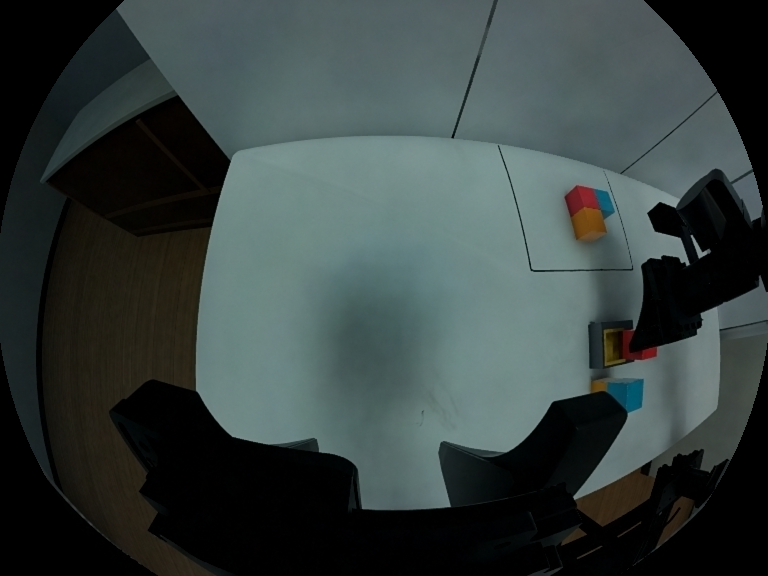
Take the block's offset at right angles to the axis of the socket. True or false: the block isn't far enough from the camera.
False

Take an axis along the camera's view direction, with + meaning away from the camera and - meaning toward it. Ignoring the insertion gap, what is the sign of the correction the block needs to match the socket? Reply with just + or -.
-

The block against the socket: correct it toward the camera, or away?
toward the camera
